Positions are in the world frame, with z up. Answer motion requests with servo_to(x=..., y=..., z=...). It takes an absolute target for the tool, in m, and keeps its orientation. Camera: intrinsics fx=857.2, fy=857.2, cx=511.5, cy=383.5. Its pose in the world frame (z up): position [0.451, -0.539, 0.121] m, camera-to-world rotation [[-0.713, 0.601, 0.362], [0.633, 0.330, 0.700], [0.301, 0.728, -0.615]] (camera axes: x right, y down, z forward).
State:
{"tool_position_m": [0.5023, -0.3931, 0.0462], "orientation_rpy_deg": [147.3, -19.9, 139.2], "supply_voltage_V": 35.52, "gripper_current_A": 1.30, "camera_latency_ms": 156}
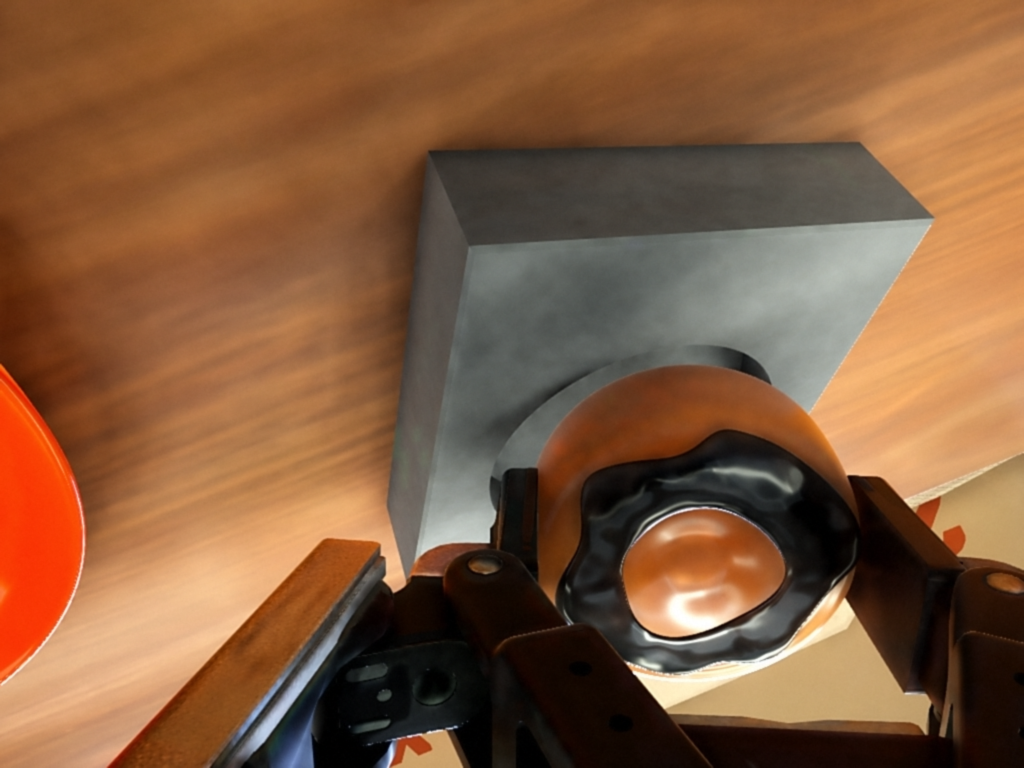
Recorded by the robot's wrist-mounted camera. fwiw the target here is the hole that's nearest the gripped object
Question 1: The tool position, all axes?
[0.5023, -0.3931, 0.0462]
